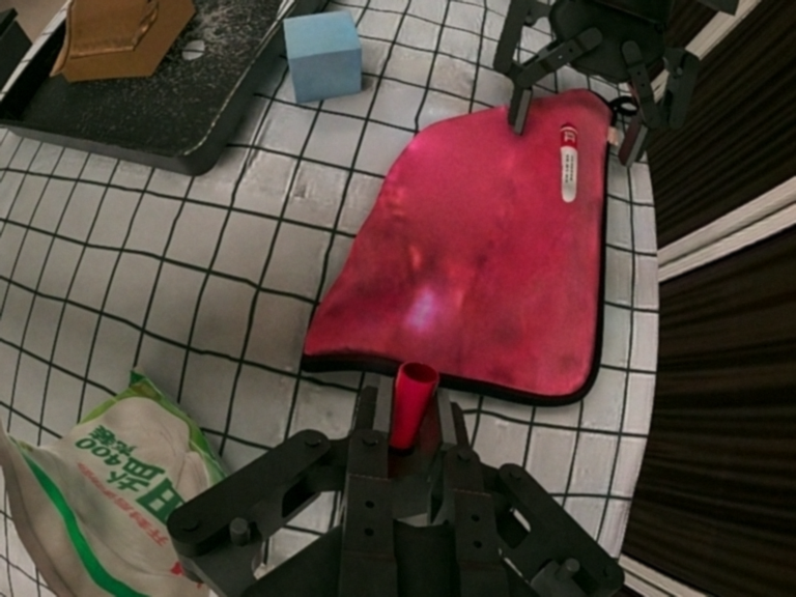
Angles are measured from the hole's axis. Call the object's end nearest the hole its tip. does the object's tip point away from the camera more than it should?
yes
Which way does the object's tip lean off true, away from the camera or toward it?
Away
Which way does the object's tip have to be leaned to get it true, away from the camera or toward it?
Toward
